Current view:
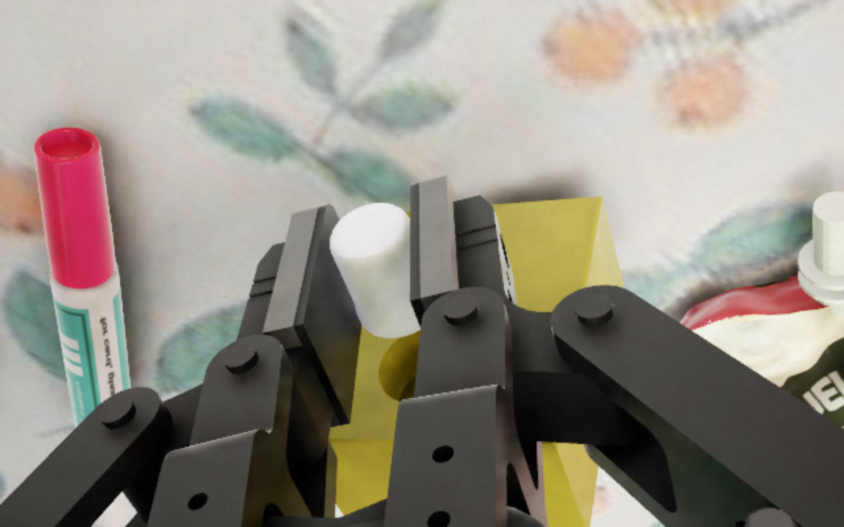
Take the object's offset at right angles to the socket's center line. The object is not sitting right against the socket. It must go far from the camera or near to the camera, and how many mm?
Far from the camera, by 3.6 mm.

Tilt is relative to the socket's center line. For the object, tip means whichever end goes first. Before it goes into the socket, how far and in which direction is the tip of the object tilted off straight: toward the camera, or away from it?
3° away from the camera

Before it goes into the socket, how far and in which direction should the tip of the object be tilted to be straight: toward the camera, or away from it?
3° toward the camera
